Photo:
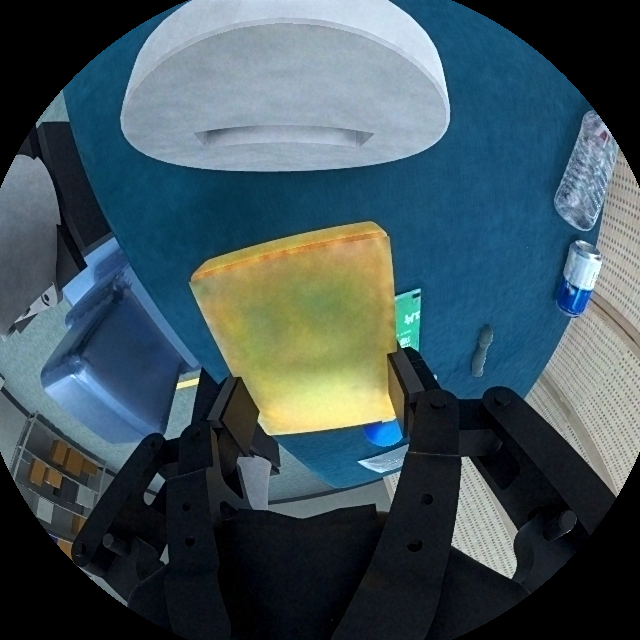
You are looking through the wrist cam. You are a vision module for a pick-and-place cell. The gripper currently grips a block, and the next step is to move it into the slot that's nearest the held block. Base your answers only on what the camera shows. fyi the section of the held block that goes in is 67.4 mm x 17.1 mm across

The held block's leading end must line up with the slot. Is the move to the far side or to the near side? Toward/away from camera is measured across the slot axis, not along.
Far side
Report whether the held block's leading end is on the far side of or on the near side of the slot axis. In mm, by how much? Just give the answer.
15 mm to the near side
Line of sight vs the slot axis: 66°
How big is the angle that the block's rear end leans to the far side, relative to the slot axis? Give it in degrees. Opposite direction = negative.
10
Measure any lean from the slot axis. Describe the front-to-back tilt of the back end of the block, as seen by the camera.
Leaning away from the camera
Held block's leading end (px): [280, 241]
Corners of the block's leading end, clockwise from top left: [187, 273], [205, 258], [374, 219], [385, 226]
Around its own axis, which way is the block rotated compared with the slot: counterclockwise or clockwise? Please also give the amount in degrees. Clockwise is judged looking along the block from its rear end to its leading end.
11° counterclockwise
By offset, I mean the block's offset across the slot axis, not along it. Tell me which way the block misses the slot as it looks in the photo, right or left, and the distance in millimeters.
Left, 1 millimeter
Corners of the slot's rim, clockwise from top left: [193, 133], [375, 133], [359, 147], [205, 148]
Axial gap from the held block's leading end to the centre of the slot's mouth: 45 mm
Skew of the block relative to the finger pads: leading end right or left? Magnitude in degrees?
0°
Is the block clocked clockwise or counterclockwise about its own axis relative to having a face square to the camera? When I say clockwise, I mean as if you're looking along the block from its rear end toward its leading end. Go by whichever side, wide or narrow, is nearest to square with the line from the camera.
Counterclockwise
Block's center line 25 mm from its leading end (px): [298, 306]
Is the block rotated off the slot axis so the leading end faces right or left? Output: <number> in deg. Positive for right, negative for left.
-14
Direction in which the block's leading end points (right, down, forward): [-0.20, -0.83, -0.52]
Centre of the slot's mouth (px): [284, 134]
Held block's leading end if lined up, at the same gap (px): [283, 240]
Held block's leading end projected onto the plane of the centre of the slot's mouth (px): [282, 117]
